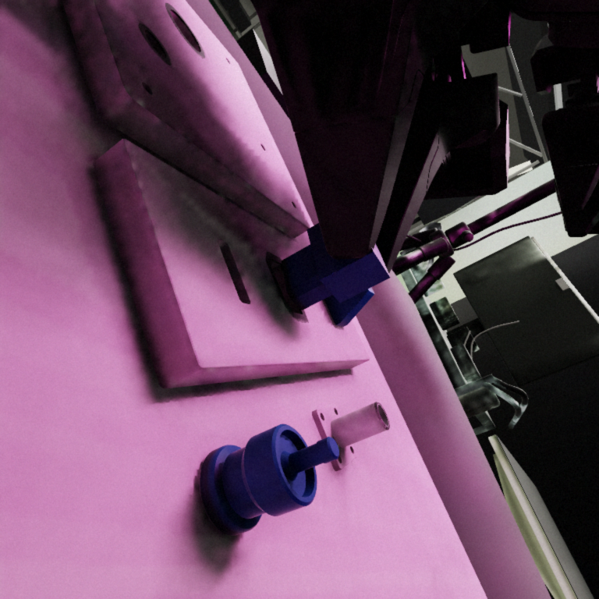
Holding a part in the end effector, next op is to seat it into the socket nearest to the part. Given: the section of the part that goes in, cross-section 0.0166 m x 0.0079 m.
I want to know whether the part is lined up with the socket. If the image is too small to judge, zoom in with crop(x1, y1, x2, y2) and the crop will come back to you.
crop(250, 240, 350, 340)
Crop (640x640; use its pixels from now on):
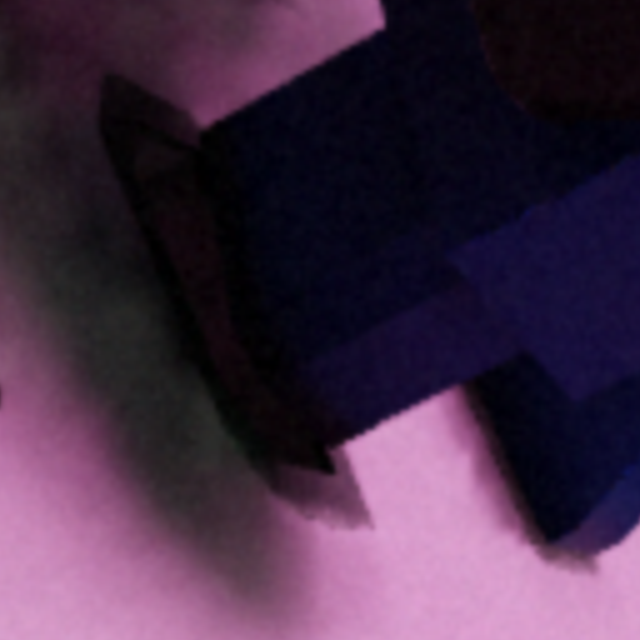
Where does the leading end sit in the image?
x=260, y=273
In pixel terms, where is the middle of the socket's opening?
x=224, y=294
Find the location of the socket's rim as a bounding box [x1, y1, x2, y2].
[132, 121, 331, 474]
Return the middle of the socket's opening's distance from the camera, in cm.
12.4 cm
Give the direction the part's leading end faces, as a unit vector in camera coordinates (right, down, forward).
[-0.85, 0.44, 0.30]
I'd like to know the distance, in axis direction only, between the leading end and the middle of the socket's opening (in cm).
0.22 cm
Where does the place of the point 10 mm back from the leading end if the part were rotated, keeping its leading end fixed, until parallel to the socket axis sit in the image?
x=444, y=169
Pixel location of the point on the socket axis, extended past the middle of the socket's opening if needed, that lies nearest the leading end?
x=264, y=271
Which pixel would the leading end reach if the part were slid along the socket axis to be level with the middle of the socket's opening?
x=220, y=295
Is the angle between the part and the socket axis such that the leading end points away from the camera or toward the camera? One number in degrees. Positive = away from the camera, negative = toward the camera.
0
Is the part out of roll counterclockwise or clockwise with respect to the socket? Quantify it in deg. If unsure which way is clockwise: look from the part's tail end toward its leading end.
Clockwise, 27 degrees
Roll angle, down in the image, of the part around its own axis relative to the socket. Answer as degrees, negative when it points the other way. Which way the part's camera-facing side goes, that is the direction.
-27
